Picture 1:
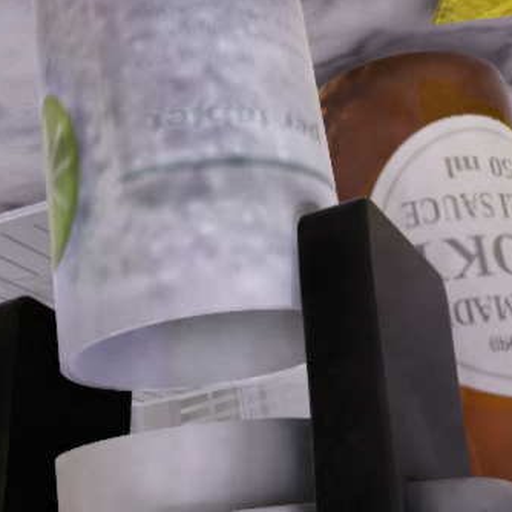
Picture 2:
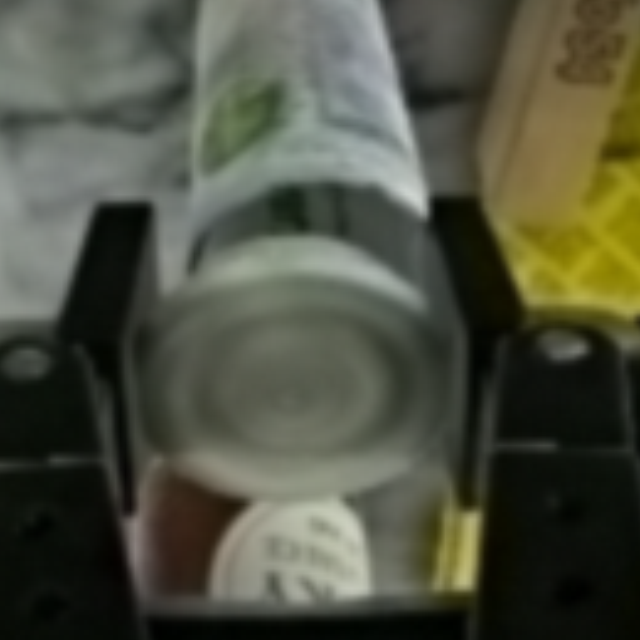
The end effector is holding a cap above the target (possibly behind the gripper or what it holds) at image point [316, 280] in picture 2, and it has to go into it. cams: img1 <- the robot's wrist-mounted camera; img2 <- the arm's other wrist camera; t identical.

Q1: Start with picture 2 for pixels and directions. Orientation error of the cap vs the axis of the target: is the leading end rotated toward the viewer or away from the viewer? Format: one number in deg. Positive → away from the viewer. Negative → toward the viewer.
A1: -1
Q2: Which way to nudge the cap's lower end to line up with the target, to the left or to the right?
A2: right
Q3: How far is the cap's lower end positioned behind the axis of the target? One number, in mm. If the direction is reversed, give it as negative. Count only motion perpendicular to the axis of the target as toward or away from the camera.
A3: 0.5
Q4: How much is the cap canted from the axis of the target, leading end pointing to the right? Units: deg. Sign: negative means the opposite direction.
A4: 1
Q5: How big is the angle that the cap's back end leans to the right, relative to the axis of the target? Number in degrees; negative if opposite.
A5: -1
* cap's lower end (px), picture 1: (196, 445)
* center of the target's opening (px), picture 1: (212, 352)
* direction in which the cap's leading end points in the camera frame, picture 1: [-0.13, -0.94, 0.32]
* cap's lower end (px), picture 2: (290, 331)
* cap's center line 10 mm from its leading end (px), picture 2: (292, 393)
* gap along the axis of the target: 8.5 mm
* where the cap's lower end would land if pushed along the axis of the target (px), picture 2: (287, 286)
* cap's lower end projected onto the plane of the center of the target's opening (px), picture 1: (186, 361)
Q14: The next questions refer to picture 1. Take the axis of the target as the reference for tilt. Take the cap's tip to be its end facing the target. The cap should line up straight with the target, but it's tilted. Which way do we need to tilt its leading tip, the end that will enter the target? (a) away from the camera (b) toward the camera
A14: a
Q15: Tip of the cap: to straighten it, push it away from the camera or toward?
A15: Away
